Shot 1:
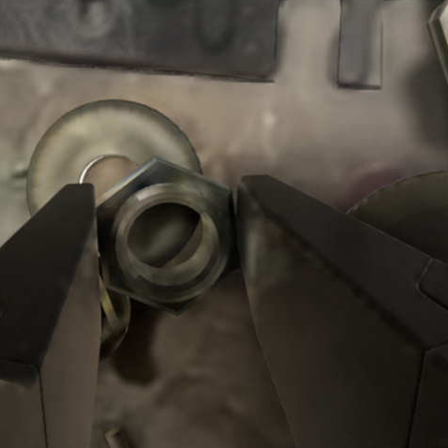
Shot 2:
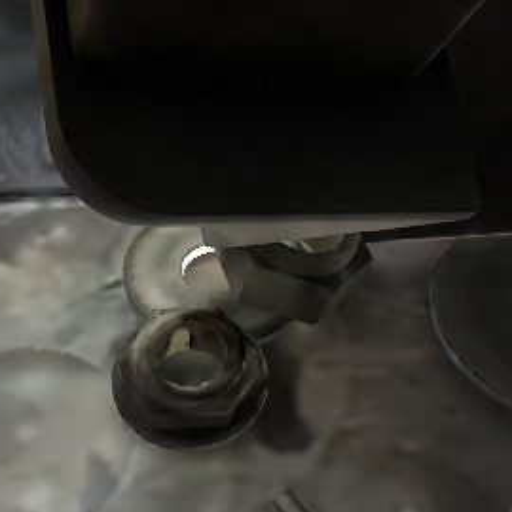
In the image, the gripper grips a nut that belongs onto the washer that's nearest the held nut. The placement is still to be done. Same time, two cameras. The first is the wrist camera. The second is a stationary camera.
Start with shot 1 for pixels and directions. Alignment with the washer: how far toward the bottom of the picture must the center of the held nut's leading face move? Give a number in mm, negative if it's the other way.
-5.5
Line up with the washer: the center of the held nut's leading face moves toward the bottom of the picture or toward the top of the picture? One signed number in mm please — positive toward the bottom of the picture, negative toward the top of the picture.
-5.5
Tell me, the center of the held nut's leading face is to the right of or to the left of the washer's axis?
right
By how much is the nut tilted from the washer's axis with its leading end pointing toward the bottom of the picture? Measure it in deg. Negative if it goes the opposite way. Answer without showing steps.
-3
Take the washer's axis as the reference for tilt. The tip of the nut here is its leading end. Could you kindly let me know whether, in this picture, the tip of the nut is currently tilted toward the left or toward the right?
The tip is tilted toward the left.
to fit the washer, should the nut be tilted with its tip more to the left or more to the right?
right
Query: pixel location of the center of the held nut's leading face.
x=163, y=230
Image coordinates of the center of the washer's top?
x=112, y=189
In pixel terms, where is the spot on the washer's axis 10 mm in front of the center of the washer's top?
x=100, y=196
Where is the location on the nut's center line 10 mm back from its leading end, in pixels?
x=169, y=244
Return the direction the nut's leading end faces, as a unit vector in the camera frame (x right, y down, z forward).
[0.03, -0.13, 0.99]
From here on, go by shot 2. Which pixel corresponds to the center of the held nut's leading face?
x=285, y=264
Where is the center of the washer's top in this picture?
x=218, y=269
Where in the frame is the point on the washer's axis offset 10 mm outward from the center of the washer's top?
x=219, y=223
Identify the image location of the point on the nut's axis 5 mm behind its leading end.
x=294, y=242
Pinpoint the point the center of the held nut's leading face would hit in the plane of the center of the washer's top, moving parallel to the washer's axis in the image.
x=282, y=287
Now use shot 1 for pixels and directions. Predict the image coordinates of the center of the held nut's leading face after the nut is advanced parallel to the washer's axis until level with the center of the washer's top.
x=167, y=225
